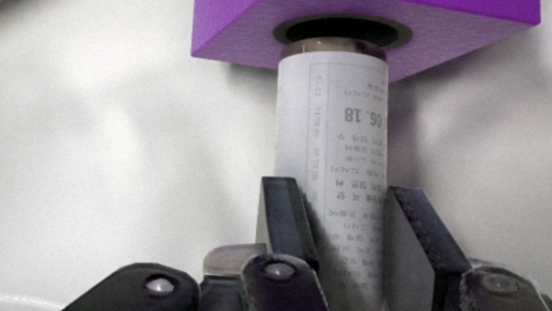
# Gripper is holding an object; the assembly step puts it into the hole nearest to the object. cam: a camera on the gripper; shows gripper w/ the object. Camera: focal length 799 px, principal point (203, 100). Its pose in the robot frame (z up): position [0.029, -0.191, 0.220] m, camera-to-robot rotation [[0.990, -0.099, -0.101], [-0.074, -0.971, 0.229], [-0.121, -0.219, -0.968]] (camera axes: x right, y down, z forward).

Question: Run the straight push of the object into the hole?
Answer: No. Move the object 1.8 mm right. Then push it straight in.
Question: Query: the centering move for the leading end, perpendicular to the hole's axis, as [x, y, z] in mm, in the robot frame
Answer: [1.7, -0.2, 0.0]
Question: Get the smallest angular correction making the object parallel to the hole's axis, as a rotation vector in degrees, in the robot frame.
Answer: [1, 0, 0]
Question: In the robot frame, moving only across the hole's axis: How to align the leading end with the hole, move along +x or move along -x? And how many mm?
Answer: +x, 1.7 mm
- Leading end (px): (333, 50)
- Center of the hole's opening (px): (341, 35)
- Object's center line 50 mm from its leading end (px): (327, 279)
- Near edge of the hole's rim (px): (342, 17)
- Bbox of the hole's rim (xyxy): [285, 17, 399, 51]
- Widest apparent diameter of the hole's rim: 114 px
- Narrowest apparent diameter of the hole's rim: 34 px
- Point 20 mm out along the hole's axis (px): (338, 123)
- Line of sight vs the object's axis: 73 degrees
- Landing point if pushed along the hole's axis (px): (333, 35)
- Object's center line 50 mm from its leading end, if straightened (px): (325, 279)
